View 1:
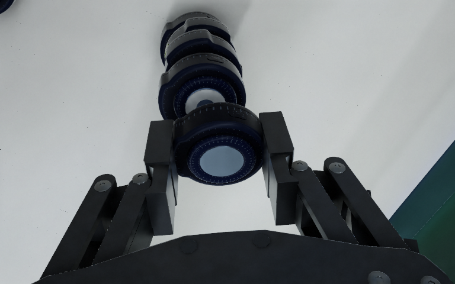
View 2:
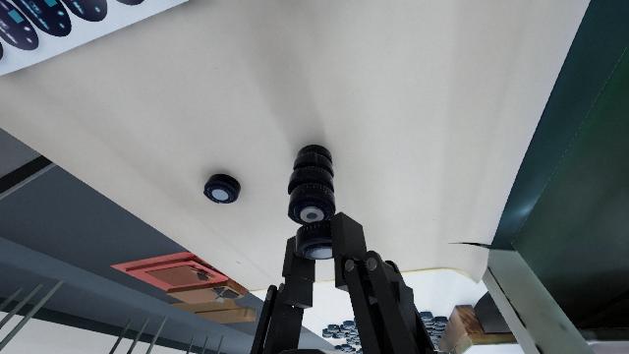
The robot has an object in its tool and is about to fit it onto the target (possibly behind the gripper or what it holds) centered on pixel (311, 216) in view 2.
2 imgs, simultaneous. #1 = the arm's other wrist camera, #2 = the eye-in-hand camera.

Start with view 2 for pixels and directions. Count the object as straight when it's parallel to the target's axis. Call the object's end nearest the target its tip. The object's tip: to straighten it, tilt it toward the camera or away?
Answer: Away, by 8°.
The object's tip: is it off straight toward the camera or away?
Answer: Toward, by 8°.
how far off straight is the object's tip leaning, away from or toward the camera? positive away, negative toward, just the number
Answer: -8°
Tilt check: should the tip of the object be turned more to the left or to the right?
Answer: right
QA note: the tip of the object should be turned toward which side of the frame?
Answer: Right
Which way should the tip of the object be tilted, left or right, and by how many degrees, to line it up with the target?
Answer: Right, 4 degrees
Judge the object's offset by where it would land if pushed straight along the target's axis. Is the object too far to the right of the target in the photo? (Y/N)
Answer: Y
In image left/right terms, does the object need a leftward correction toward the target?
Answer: Yes
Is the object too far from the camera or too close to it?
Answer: Too far from the camera, by 1.7 mm.
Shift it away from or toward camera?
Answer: Toward
